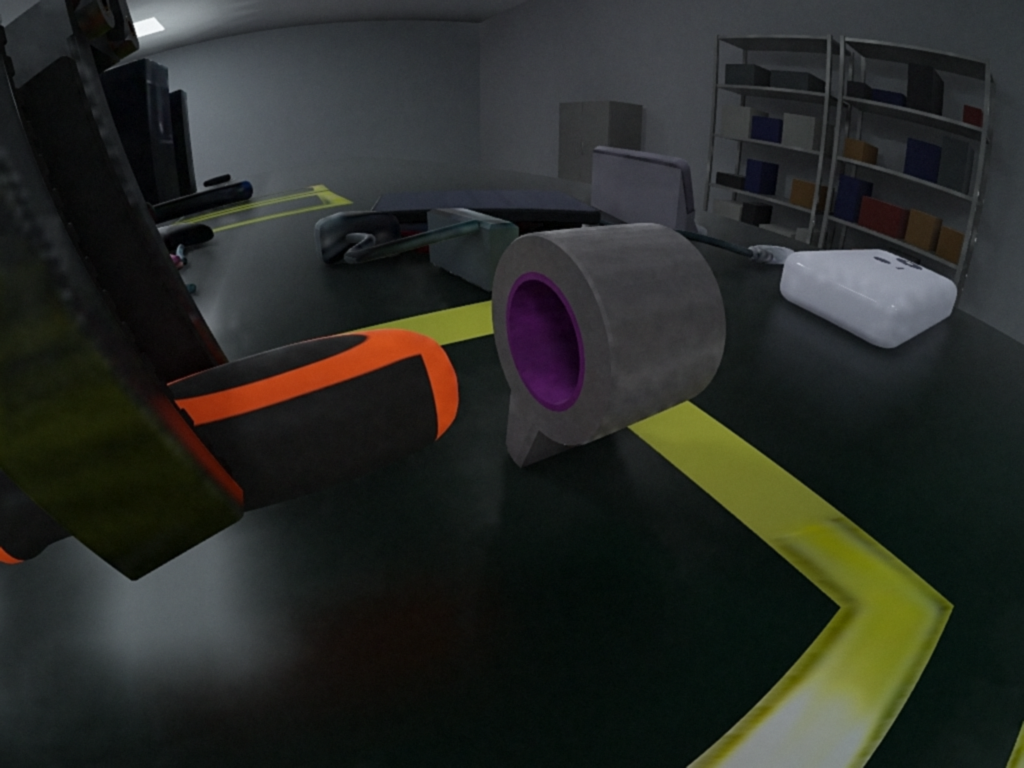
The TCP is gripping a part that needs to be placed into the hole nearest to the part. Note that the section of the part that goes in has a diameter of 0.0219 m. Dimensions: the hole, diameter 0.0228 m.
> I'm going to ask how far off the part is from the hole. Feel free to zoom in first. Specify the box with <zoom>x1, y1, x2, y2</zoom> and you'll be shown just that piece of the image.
<zoom>140, 140, 650, 650</zoom>
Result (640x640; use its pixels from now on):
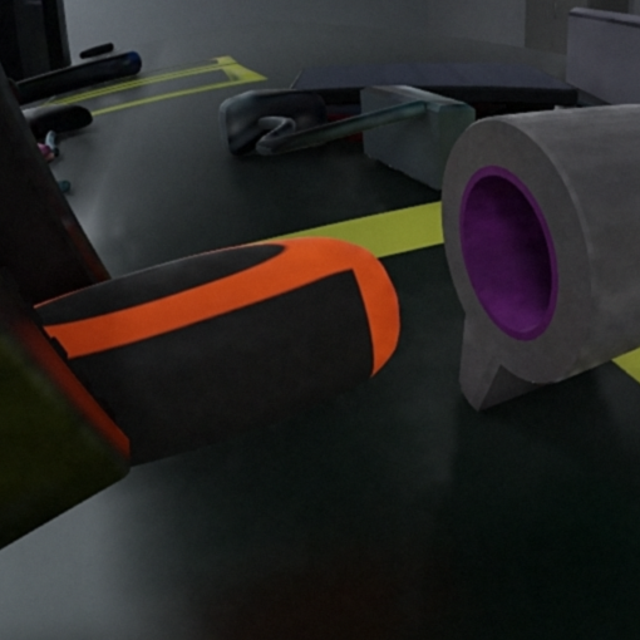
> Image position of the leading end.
(396, 295)
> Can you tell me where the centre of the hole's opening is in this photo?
(503, 254)
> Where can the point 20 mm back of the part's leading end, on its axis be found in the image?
(247, 336)
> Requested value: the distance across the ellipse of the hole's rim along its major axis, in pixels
161
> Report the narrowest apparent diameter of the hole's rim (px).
80
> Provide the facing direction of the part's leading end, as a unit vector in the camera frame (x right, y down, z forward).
[0.87, -0.26, 0.42]
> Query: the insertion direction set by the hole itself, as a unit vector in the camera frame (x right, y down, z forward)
[0.87, -0.26, 0.42]
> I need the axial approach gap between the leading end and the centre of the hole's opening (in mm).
16.7
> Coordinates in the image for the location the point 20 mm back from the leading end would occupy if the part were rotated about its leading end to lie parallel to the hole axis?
(247, 337)
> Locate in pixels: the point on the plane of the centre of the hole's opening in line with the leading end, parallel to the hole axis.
(504, 266)
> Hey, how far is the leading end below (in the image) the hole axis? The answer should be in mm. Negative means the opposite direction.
1.6
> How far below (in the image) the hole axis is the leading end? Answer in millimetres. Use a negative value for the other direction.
1.6
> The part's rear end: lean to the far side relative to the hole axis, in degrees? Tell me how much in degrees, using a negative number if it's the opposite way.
0
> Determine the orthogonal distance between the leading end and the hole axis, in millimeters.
1.7
